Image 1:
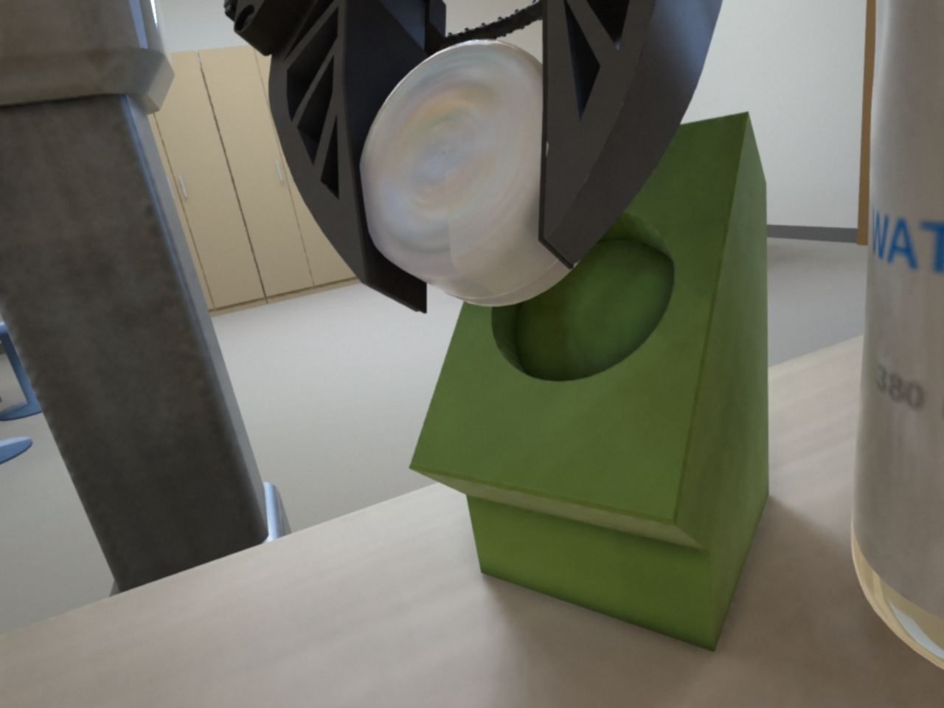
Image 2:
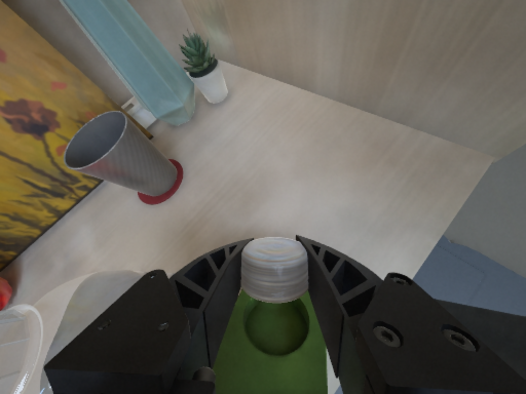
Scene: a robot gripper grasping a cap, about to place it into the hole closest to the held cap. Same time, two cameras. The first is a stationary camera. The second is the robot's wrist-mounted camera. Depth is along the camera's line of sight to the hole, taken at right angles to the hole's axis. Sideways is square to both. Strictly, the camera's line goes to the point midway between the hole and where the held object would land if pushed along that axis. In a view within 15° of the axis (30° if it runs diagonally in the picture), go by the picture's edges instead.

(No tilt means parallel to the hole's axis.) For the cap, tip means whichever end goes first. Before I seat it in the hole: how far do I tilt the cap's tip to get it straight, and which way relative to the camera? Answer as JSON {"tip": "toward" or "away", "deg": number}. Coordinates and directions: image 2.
{"tip": "away", "deg": 17}

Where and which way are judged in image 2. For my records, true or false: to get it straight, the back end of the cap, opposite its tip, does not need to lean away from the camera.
True
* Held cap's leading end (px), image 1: (506, 199)
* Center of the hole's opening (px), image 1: (575, 291)
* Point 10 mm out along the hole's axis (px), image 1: (556, 268)
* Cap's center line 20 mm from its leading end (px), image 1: (446, 154)
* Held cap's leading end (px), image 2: (274, 280)
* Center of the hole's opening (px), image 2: (275, 315)
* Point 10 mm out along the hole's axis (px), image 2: (275, 305)
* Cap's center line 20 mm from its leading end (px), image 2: (274, 247)
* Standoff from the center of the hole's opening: 0.0333 m
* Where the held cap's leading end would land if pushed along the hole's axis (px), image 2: (275, 316)
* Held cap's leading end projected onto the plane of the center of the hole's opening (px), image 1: (577, 289)

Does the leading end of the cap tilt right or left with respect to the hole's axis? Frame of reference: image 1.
Right

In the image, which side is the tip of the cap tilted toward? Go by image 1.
Right
